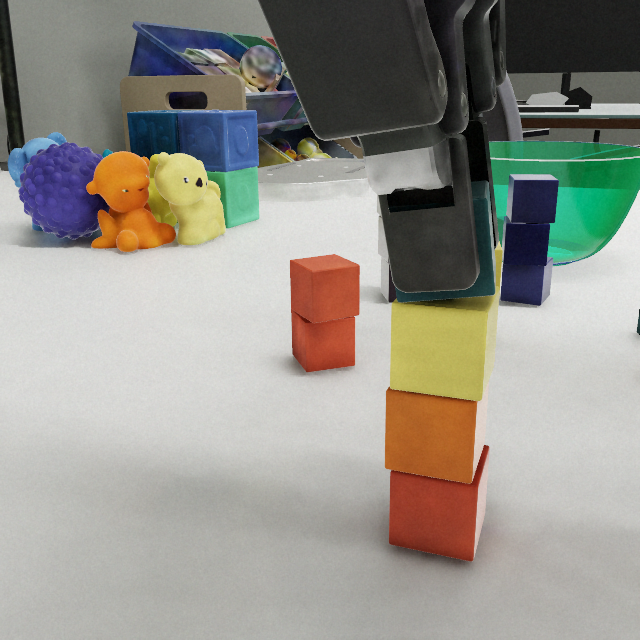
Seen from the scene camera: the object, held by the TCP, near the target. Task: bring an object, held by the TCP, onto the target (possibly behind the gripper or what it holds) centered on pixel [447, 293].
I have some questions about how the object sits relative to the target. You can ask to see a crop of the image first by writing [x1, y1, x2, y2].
[320, 130, 540, 350]
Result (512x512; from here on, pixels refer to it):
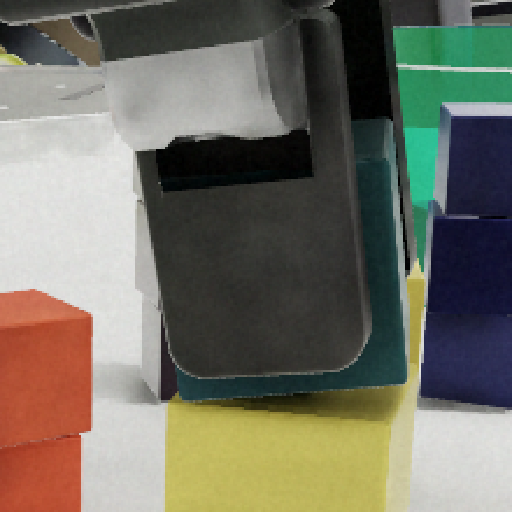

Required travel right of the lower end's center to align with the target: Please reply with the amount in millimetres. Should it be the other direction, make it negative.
0

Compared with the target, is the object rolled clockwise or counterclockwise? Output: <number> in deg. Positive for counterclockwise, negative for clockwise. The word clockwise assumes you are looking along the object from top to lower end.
7

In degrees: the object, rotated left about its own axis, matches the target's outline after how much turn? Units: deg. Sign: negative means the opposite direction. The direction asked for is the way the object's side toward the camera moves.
7

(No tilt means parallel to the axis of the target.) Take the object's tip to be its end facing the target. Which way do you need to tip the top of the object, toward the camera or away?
away

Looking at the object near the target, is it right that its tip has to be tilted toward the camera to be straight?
Yes

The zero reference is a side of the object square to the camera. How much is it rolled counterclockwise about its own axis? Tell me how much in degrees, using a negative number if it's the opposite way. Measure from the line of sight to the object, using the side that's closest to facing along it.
-6

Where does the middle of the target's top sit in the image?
[296, 381]

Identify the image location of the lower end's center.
[299, 359]

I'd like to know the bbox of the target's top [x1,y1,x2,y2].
[162, 345, 420, 424]

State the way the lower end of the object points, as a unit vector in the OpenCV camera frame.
[0.16, 0.93, 0.34]

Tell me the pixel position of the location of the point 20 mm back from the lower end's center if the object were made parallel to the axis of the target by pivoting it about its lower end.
[307, 191]

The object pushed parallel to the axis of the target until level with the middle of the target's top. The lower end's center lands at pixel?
[298, 381]
